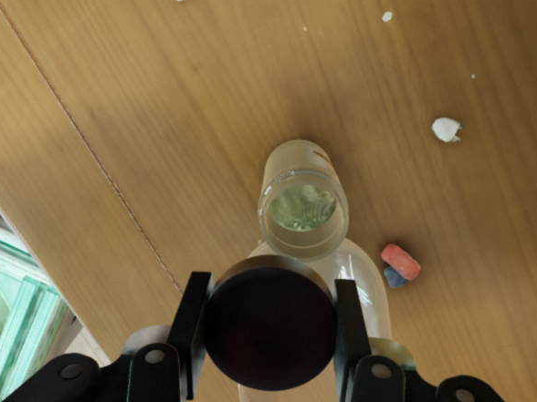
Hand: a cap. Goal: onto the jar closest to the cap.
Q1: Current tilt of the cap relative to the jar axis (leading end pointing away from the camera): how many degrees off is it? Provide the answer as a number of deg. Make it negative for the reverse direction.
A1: 6
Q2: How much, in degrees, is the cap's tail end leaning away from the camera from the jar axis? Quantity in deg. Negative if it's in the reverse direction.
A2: -6
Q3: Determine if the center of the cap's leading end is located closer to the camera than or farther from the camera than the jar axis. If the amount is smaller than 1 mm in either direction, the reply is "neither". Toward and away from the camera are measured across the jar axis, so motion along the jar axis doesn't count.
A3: Farther
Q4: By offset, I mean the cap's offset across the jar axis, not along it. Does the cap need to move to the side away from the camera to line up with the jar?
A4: No
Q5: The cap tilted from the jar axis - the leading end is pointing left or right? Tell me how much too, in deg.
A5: 0 degrees
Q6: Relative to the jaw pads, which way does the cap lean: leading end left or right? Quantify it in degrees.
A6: 1 degree right
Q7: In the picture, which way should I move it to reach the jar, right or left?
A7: right
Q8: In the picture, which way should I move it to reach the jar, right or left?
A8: right
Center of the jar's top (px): (304, 222)
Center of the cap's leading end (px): (271, 314)
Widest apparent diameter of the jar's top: 89 px
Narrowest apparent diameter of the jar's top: 80 px
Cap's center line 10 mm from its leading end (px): (269, 329)
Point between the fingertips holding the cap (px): (271, 294)
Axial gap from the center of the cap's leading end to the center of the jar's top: 45 mm
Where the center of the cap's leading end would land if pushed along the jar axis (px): (274, 255)
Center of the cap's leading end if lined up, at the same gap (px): (310, 273)
